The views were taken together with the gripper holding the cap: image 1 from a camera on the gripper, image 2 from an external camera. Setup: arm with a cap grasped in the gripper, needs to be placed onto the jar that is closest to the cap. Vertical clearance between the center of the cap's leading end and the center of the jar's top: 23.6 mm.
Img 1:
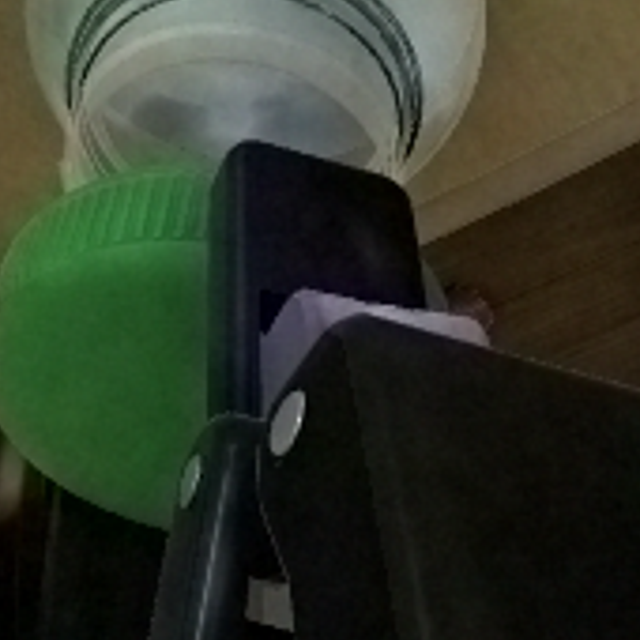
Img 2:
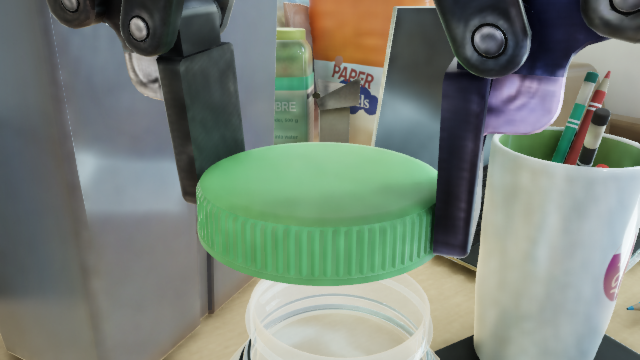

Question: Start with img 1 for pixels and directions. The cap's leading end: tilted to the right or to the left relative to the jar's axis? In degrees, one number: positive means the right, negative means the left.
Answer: 0.8

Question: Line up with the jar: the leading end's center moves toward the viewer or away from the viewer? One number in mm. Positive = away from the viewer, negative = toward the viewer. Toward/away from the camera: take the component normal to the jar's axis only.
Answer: -4.7
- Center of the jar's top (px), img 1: (228, 194)
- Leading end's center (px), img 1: (220, 342)
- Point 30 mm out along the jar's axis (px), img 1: (202, 353)
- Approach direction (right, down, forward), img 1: [0.17, -0.58, 0.80]
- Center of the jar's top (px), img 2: (339, 297)
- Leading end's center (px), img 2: (321, 219)
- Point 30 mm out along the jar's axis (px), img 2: (342, 193)
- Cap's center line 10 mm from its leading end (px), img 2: (322, 181)
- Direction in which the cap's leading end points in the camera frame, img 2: [-0.01, 0.94, 0.34]
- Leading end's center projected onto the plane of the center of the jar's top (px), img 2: (320, 300)
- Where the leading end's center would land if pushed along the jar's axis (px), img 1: (238, 221)

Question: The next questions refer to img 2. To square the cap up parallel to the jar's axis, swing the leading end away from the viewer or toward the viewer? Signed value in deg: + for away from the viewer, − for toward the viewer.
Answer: 0.8
